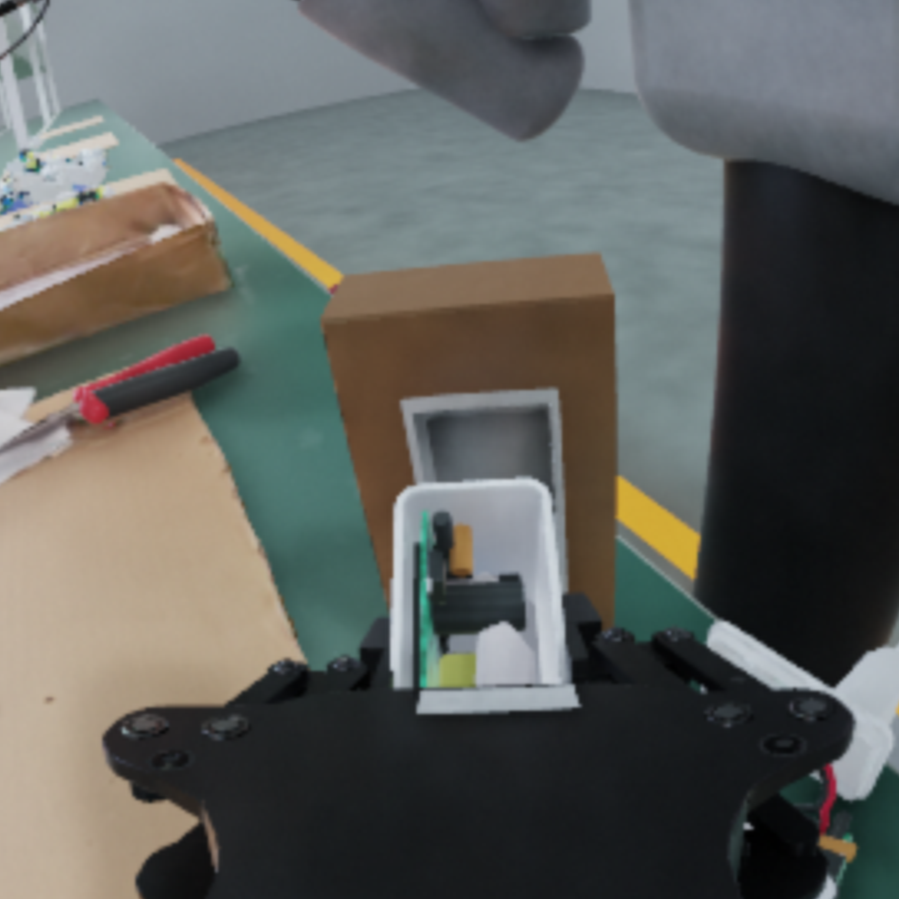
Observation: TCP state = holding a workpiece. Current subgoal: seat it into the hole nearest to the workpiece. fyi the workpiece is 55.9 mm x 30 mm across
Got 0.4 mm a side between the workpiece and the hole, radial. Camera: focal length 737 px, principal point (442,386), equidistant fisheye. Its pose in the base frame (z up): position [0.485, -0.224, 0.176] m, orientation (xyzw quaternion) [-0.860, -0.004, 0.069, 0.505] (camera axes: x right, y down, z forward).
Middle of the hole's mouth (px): (492,507)
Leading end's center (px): (478,547)
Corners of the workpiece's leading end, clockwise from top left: (402,484), (541,476), (535,594), (430,600)
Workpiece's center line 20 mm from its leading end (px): (481,629)
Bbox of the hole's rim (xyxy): [411, 402, 559, 591]
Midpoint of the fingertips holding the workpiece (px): (481,640)
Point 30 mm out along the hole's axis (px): (488,595)
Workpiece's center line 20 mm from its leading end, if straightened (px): (474,611)
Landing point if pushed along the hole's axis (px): (480,505)

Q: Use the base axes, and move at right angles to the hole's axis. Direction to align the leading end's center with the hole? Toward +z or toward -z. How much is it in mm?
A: 0.6 mm -z

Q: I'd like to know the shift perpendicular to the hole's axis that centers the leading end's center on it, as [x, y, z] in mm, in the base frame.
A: [2.7, 0.0, -0.6]

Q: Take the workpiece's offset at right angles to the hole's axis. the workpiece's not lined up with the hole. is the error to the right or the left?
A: to the left

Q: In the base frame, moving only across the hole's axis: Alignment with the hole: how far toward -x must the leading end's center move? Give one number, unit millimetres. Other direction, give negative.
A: -2.7

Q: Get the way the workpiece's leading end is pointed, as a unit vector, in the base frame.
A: [-0.04, 0.94, 0.34]

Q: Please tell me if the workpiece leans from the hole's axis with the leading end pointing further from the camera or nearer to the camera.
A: Nearer

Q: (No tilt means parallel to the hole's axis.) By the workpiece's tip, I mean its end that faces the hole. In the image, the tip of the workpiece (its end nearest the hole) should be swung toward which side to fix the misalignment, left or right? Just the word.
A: right

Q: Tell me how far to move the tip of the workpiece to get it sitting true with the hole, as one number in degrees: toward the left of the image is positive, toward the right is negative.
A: -4.8°

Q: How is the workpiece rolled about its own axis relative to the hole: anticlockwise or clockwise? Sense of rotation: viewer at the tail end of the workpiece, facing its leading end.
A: Clockwise

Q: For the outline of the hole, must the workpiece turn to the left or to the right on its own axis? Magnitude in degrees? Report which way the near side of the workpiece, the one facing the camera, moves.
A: 3.1 degrees left
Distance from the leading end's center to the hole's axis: 2.7 mm
